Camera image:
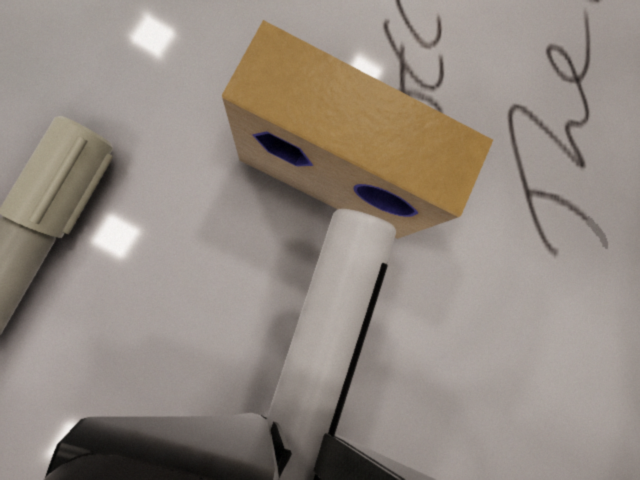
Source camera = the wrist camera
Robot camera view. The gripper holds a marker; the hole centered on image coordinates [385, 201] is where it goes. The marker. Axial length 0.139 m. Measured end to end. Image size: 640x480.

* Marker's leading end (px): x=366, y=217
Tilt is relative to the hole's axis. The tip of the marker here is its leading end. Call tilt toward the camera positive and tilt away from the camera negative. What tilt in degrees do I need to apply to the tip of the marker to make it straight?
-6°
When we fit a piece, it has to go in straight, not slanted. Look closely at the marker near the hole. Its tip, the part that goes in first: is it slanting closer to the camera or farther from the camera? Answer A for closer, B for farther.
A
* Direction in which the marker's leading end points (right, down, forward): [0.31, -0.95, 0.05]
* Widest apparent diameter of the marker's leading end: 65 px
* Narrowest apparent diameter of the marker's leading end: 9 px
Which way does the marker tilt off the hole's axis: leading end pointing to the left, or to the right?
Left
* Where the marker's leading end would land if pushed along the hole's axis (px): x=384, y=177
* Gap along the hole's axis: 1.19 cm
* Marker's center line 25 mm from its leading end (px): x=336, y=309
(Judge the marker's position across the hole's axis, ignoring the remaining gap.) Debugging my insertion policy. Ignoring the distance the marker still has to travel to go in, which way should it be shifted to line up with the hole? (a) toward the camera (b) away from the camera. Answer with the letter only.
b
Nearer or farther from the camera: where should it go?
farther
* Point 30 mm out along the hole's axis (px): x=344, y=289
